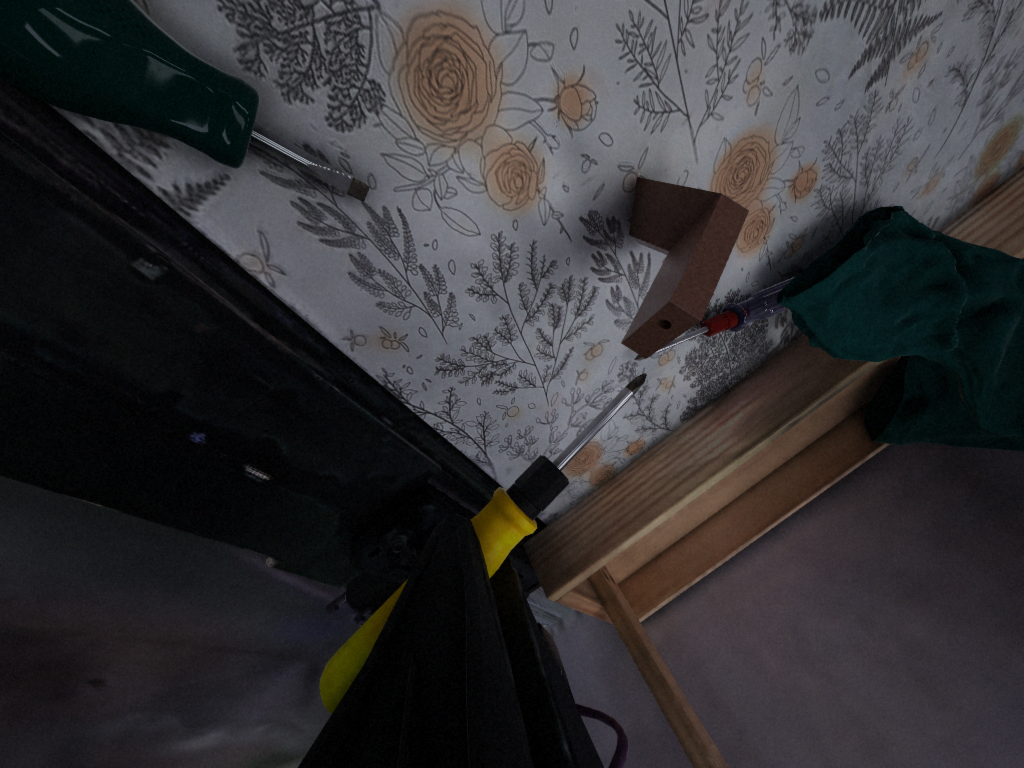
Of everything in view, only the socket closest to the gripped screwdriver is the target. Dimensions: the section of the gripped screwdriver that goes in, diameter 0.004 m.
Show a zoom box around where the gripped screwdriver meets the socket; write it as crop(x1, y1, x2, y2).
crop(540, 310, 720, 490)
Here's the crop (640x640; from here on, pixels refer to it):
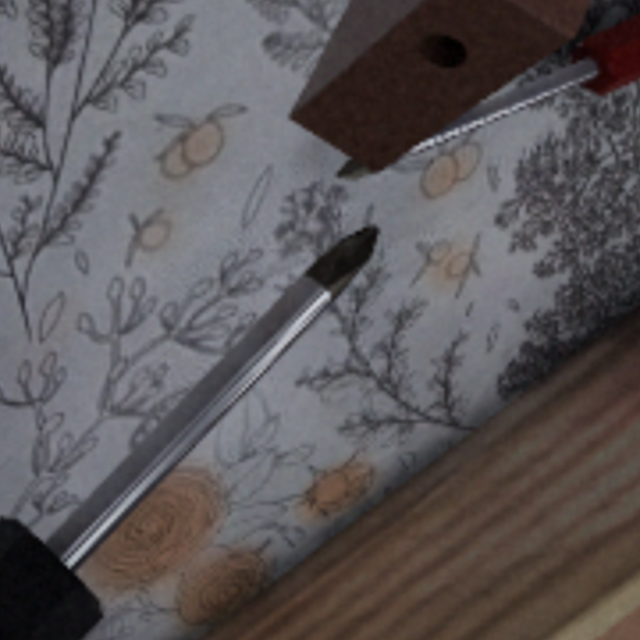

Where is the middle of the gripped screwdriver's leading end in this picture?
(375, 227)

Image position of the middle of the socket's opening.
(442, 50)

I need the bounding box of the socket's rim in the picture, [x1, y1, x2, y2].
[418, 33, 467, 67]

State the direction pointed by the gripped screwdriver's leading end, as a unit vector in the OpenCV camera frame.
[0.71, -0.70, 0.11]

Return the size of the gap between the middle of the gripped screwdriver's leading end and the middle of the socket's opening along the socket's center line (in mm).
21.6

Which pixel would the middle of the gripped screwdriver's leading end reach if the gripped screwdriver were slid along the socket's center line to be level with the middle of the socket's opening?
(450, 68)

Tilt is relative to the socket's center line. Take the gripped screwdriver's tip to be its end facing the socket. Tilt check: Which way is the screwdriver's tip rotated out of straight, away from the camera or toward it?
The tip is rotated 10° toward the camera.

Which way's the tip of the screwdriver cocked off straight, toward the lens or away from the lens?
Toward

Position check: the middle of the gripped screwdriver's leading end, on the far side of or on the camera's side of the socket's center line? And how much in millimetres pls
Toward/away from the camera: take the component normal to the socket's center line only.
2.2 mm to the far side

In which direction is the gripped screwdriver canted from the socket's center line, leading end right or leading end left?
right

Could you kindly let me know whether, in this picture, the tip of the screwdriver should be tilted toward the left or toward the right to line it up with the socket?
The tip should be tilted toward the left.
